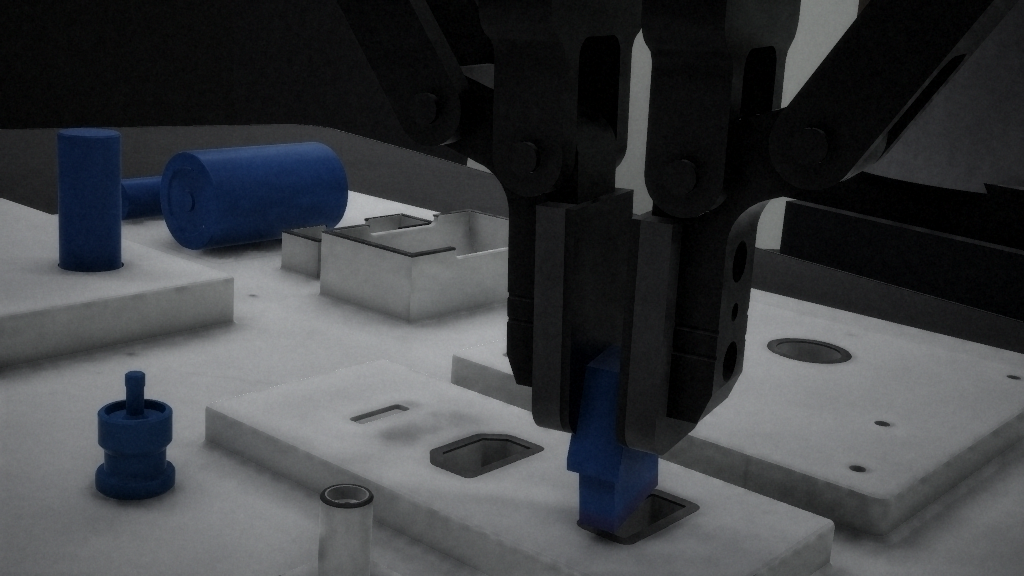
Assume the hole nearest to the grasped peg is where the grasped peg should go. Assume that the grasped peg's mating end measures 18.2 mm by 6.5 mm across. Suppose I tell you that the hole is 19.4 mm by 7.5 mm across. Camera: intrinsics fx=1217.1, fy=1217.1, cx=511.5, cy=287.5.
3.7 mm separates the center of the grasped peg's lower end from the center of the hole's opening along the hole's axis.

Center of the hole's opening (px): [639, 514]
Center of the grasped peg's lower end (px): [619, 503]
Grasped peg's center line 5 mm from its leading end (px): [620, 477]
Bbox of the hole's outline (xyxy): [588, 492, 687, 538]
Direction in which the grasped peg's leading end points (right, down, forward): [0.02, 0.94, 0.34]
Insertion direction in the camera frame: [-0.07, 0.97, 0.25]
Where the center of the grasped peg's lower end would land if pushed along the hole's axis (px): [617, 523]
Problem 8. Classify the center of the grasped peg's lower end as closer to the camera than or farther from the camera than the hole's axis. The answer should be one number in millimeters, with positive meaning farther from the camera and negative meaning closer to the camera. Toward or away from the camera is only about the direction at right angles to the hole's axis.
-5
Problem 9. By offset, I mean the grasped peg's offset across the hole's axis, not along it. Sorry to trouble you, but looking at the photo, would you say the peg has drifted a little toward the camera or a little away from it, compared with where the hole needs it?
toward
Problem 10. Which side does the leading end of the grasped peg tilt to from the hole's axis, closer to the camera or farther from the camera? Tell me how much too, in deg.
6° farther
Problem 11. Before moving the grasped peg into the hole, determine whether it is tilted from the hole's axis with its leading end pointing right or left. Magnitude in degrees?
4° right
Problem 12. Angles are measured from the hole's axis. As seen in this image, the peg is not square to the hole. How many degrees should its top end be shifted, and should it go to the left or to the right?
4 degrees, to the right
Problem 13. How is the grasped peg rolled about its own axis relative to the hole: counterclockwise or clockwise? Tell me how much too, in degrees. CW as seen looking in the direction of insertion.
11° counterclockwise
